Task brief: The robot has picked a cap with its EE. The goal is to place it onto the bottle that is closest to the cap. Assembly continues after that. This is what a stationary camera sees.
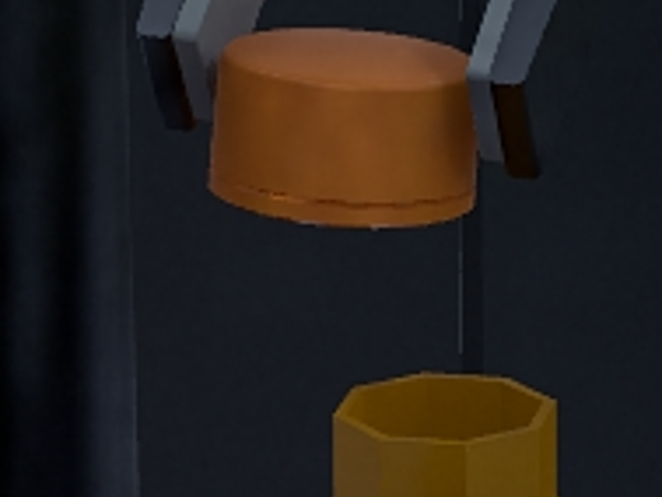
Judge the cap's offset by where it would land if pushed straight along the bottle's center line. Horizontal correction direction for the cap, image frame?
right

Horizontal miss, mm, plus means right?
-12.3 mm

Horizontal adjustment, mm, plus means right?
12.3 mm

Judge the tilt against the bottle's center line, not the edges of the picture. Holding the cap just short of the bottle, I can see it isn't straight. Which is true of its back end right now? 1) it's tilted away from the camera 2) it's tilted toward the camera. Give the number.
1

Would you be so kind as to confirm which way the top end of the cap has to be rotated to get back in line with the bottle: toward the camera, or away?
Toward

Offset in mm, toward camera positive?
-15.6 mm

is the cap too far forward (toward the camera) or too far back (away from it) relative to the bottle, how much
too far back, 15.6 mm

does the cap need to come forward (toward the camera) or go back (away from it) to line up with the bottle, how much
forward, 15.6 mm

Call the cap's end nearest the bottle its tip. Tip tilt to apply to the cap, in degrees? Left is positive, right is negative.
-5°

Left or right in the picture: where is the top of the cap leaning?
Right

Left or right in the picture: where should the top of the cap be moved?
Left
